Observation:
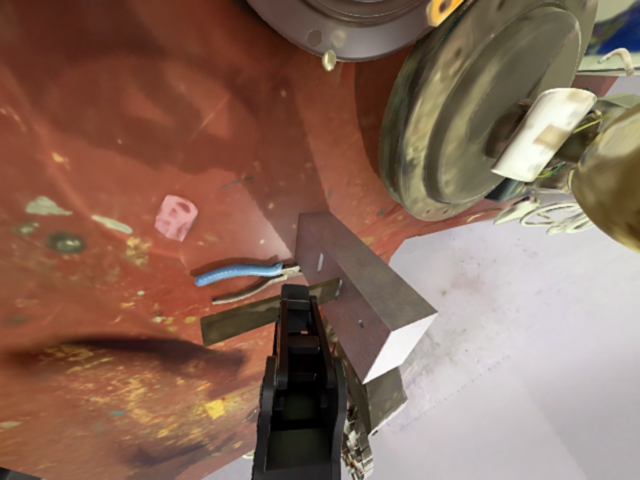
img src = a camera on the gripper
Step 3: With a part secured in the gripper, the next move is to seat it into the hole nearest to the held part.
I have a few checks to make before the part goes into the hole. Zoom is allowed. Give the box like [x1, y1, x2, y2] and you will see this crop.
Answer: [230, 220, 400, 390]
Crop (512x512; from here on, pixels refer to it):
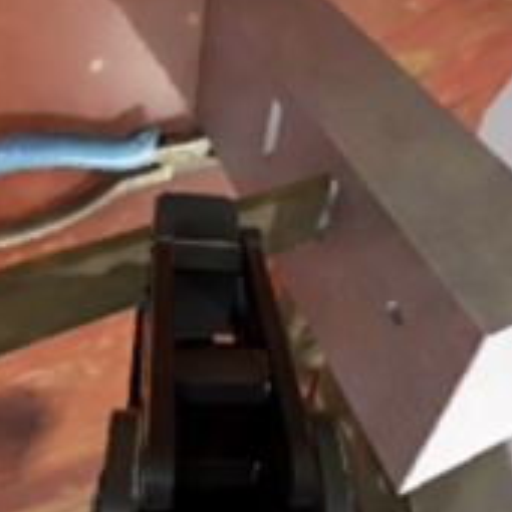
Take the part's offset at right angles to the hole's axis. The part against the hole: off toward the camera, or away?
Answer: toward the camera
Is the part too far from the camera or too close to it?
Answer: Too close to the camera, by 3.5 mm.
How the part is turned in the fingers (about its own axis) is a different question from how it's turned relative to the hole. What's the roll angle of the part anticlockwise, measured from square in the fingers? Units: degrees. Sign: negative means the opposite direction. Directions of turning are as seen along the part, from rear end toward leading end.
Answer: -1
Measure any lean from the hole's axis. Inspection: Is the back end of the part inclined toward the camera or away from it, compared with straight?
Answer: The back end is inclined 7° toward the camera.
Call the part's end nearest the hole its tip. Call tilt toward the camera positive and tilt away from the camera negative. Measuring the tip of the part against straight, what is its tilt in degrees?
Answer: -7°
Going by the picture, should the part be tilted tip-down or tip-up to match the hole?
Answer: tip-down
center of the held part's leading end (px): [319, 208]
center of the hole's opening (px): [324, 209]
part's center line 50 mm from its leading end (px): [148, 264]
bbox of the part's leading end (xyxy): [306, 173, 333, 241]
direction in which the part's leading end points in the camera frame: [0.83, -0.12, 0.55]
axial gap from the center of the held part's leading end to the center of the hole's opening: 3.1 mm
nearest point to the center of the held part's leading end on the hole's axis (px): [314, 211]
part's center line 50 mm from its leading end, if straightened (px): [138, 253]
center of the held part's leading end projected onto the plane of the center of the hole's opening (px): [329, 205]
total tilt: 8°
